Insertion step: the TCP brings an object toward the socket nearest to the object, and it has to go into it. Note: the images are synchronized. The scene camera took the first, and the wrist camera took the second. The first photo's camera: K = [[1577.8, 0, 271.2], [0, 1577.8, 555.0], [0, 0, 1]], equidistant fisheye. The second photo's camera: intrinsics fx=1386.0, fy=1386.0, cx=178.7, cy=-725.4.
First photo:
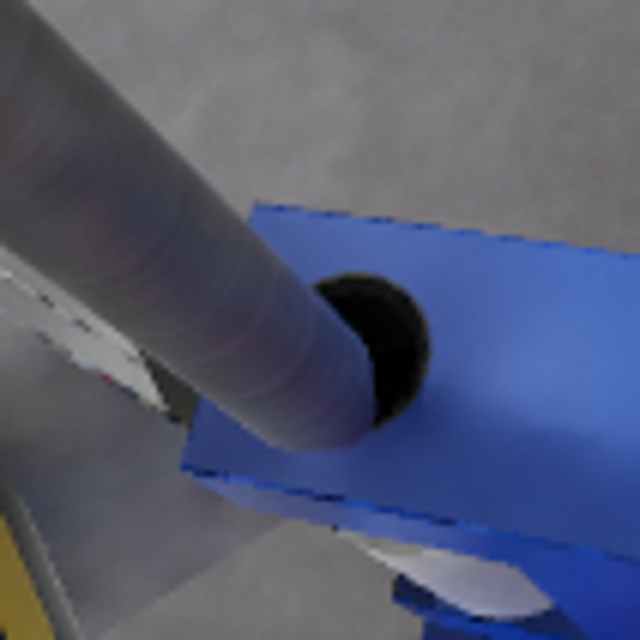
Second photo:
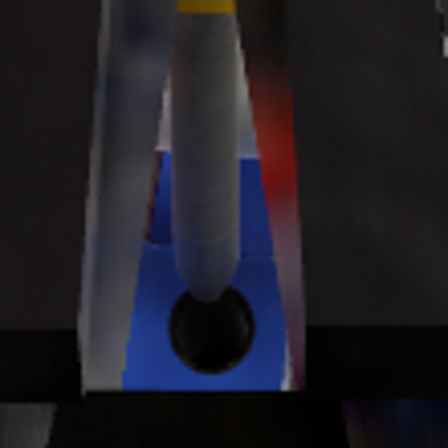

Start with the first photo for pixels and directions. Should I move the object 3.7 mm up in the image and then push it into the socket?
Not yet. Swing the object's top 3° right and 3° down in the image, pivoting on its leading end. Then make that move, and push it straight in.
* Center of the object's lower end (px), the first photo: [340, 414]
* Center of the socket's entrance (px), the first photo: [347, 354]
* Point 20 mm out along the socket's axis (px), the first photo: [208, 210]
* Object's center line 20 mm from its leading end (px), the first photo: [171, 266]
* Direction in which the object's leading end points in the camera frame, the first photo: [0.38, 0.23, 0.89]
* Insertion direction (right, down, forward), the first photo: [0.34, 0.19, 0.92]
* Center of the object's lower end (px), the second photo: [206, 283]
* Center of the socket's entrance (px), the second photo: [211, 326]
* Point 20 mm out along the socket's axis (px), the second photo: [198, 200]
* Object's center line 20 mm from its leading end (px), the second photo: [204, 163]
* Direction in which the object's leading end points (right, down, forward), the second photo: [0.02, 0.91, 0.41]
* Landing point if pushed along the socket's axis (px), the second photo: [207, 290]
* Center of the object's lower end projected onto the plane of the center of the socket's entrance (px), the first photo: [346, 420]

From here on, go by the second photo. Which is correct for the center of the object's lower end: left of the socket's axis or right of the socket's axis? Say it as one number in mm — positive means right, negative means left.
-0.1
